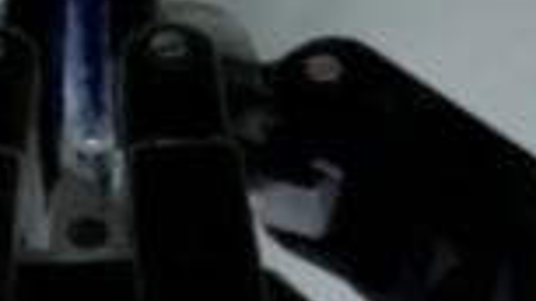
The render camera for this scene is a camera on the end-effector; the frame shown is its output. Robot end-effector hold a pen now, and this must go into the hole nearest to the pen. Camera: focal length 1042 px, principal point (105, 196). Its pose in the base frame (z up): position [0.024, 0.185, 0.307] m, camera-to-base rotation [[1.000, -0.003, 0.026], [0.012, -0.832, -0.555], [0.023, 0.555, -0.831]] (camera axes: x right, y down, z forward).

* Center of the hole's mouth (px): (88, 233)
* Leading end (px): (102, 210)
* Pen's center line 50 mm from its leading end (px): (96, 126)
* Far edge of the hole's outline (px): (88, 216)
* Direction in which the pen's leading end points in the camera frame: [0.03, 0.38, 0.92]
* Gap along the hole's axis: 0.0036 m
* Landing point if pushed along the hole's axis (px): (102, 218)
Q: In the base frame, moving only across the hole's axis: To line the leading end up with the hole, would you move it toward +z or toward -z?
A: +z
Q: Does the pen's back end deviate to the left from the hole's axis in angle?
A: Yes
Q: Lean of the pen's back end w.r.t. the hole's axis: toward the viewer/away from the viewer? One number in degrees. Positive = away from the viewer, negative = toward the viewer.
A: -16
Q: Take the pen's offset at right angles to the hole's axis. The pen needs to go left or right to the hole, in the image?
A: Left
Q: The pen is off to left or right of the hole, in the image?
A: Right
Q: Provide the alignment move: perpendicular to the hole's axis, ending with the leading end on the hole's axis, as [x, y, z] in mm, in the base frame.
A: [-3.9, -1.5, 4.6]
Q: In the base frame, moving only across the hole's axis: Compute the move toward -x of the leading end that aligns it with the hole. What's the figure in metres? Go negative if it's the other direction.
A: 0.0039
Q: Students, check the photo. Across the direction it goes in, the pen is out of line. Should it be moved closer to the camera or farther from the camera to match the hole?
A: Closer
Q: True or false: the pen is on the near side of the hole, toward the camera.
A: False
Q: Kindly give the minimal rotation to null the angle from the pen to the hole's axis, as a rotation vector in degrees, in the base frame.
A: [-16, 1, -3]
